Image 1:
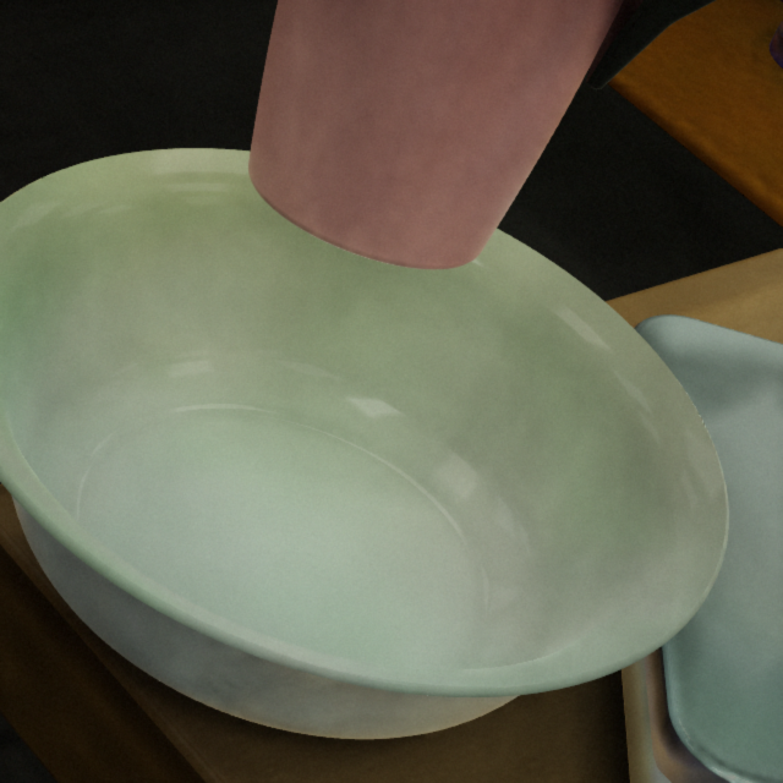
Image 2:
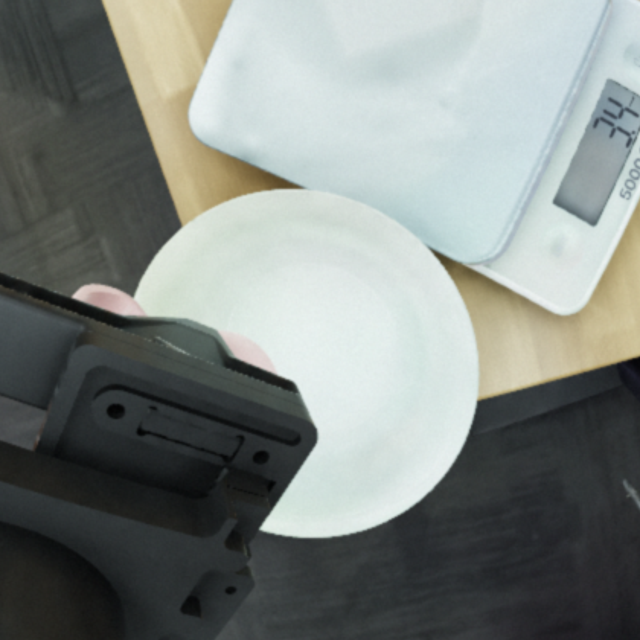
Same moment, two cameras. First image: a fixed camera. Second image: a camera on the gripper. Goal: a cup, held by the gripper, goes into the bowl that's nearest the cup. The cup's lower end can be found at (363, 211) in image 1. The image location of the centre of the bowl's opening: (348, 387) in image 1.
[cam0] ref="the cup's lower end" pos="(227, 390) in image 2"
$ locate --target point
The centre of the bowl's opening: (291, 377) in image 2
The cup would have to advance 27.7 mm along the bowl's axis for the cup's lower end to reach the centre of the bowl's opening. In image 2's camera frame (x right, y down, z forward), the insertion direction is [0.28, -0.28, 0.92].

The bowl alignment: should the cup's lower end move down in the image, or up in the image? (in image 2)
Down

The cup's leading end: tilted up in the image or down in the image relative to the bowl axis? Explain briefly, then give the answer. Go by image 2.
Leading end at (227, 390)
10 mm back along its center line: (215, 395)
If it were straight, that would be at (218, 398)
The difference has a component of 2.4 px up in the image
At about 2.49 px/mm, that's 2.4 / 2.49 = 1.0 mm
Its back end leans asin(1.0 / 10) = 6° that way, so its leading end points down in the image
Answer: Down

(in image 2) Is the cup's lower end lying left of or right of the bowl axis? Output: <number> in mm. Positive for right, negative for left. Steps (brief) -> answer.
Leading end at (227, 390), bowl at (291, 377)
Gap along the axis ≈ 27.7 mm
Pushed straight in, it lands at (247, 370)
Its miss has a component of 44.3 px left
Scale that way ≈ 2.27 px/mm
Offset = 44.3 / 2.27 = 19.5 mm
Answer: -19.5

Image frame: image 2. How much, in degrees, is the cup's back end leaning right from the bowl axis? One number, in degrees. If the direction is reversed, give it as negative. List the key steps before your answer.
Leading end at (227, 390)
10 mm back along its center line: (215, 395)
If it were straight, that would be at (218, 398)
The difference has a component of 3.9 px left
At about 2.51 px/mm, that's 3.9 / 2.51 = 1.6 mm
Its back end leans asin(1.6 / 10) = 9° that way, so its leading end points right
Answer: -9
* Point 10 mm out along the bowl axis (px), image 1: (364, 347)
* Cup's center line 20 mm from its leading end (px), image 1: (398, 118)
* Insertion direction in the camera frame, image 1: [-0.31, 0.76, 0.58]
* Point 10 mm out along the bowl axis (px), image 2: (285, 384)
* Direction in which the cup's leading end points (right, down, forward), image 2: [0.43, -0.17, 0.89]
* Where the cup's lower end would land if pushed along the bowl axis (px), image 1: (321, 323)
